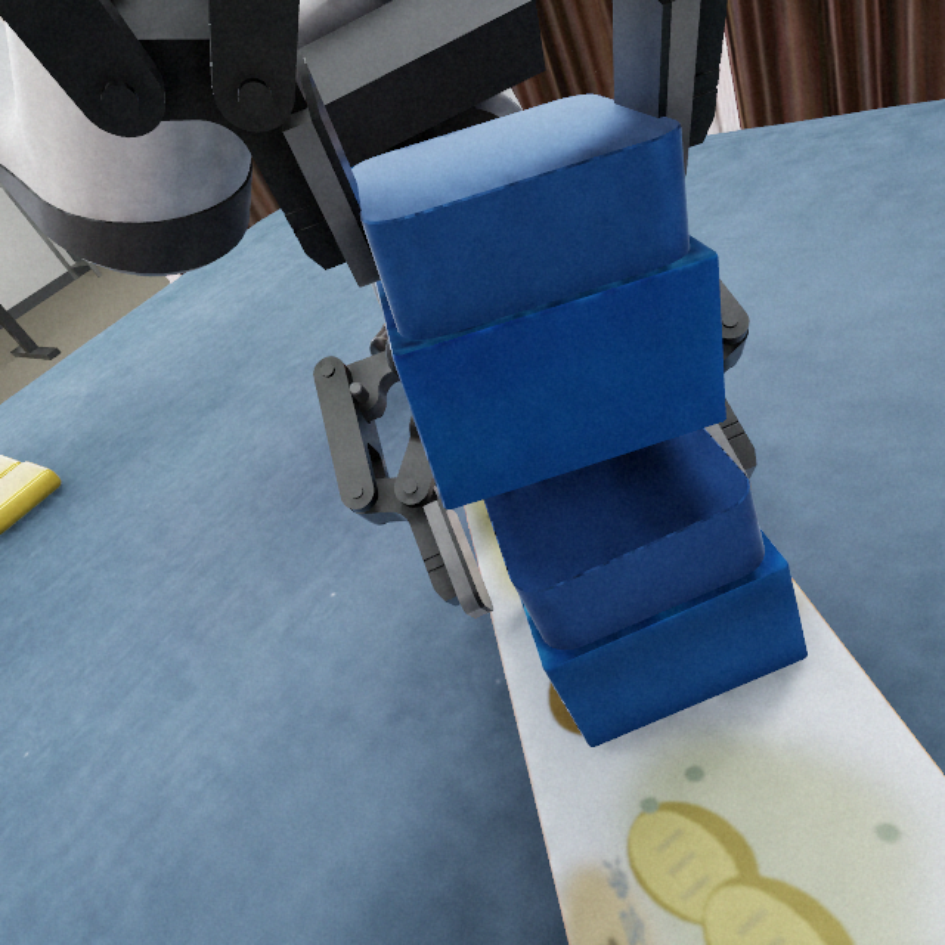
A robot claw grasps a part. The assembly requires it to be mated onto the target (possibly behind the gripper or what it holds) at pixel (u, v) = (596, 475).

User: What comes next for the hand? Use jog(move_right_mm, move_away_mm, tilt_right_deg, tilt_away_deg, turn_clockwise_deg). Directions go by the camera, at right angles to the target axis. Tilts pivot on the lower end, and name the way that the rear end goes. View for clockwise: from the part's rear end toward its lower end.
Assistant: jog(4.1, -9.5, -9, -2, 1)
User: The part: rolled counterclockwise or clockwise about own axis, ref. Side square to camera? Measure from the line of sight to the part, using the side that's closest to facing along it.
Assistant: counterclockwise
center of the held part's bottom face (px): (547, 397)
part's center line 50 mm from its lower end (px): (503, 195)
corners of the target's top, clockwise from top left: (469, 461), (658, 374), (765, 493), (516, 603)
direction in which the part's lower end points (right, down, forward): [0.24, 0.79, 0.57]
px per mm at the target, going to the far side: 2.5
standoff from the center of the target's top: 21.2 mm
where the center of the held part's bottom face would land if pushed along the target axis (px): (572, 460)
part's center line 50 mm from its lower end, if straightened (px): (469, 210)
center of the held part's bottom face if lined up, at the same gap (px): (570, 411)
